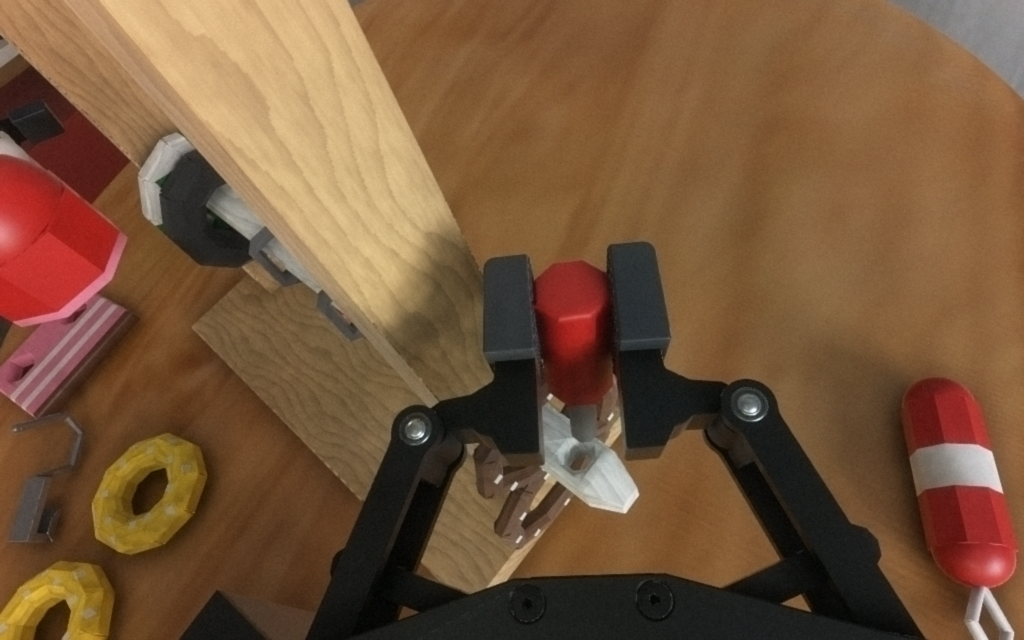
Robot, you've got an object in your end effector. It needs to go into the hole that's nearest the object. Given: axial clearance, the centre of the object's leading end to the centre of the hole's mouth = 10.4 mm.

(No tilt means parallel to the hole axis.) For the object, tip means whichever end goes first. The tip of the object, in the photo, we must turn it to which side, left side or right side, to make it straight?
right
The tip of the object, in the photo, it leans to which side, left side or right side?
left
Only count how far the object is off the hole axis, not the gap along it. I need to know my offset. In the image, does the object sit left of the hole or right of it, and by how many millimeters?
Right of it, 3.5 mm
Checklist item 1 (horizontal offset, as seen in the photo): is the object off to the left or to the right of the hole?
Right
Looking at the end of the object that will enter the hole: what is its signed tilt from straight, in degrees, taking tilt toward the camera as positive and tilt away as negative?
3°
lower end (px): (584,437)
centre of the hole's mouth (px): (576,455)
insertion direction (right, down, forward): [0.24, 0.52, 0.82]
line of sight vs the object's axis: 26 degrees
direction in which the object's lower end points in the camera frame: [0.14, 0.60, 0.79]
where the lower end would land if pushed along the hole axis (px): (590,452)
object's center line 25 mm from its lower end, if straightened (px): (567,394)
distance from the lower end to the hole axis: 3.6 mm
